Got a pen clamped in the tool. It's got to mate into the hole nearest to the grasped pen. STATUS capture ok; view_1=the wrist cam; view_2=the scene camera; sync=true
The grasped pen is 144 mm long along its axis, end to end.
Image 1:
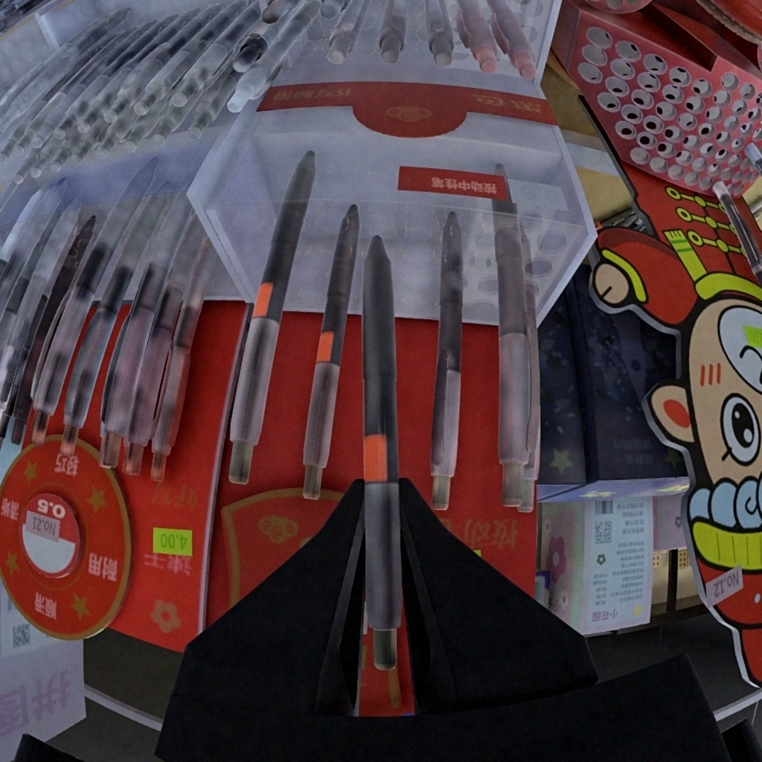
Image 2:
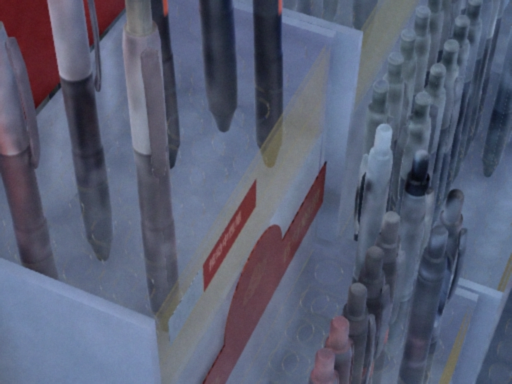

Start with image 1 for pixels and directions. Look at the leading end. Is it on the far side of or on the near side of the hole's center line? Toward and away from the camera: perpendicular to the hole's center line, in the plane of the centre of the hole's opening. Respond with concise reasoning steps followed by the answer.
Image 1: leading end at (376, 237), hole at (376, 225)
Image 2: leading end at (224, 129), hole at (230, 139)
Let g be the gap along the axis, d the offset away from image 1's camera, and s the offset to the right in image 1
s ≈ 0.6 mm
In image 1 it looks 4.6 mm out along the axis: 0.72 g + 0.7 d = 4.6
In image 2 it looks -2.4 mm across the axis (right is positive): -0.87 d - 0.5 s = -2.4
Solving: g = 4.0 mm, d = 2.4 mm
Answer: Far side
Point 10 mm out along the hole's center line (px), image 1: (374, 244)
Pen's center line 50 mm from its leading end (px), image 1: (378, 356)
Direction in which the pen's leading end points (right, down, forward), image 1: [-0.02, -0.93, 0.37]
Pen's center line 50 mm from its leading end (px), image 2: (217, 25)
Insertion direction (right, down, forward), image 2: [-0.04, 0.65, 0.76]
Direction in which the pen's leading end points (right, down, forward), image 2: [0.02, 0.59, 0.81]
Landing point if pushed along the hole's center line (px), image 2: (223, 138)
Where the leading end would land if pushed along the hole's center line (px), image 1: (377, 229)
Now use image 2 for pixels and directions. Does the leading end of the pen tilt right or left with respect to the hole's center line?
Right
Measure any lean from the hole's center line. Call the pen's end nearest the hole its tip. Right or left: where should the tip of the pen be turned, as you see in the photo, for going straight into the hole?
left
